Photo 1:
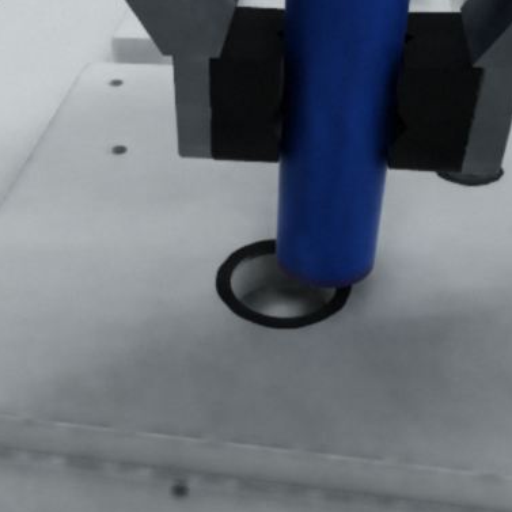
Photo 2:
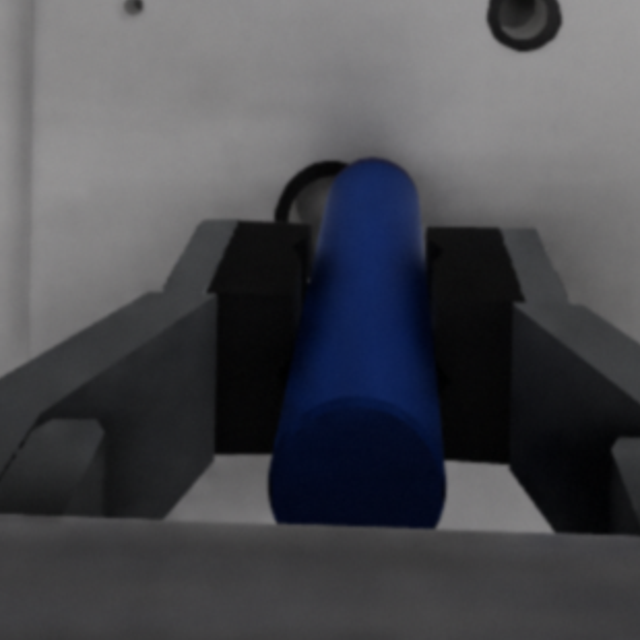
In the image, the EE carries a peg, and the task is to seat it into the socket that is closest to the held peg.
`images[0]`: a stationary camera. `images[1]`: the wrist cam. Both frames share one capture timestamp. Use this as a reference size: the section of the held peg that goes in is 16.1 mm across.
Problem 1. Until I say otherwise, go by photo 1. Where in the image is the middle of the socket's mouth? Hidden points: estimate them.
[283, 281]
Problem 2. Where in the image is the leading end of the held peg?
[324, 259]
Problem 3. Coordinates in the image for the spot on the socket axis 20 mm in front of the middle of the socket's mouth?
[287, 179]
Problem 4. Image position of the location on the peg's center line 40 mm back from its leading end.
[345, 27]
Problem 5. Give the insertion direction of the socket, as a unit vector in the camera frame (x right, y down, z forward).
[0.06, 0.78, 0.63]
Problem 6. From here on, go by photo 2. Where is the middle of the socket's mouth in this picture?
[336, 223]
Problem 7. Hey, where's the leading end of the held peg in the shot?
[373, 202]
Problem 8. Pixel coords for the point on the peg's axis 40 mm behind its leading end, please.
[363, 393]
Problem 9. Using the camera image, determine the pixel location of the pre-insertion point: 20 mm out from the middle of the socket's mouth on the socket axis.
[323, 301]
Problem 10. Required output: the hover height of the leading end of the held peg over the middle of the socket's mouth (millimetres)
2 mm
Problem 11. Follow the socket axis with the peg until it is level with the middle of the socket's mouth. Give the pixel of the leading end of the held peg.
[373, 198]
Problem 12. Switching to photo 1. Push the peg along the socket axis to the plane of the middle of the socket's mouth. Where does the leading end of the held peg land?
[323, 266]
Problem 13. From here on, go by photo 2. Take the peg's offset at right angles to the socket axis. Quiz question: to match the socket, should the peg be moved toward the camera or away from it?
Away from it
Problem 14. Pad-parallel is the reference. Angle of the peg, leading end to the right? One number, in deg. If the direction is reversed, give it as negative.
0
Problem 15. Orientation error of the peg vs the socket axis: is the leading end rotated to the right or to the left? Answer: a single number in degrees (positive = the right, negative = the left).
0
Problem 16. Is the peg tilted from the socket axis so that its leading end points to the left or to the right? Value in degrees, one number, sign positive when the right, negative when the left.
0
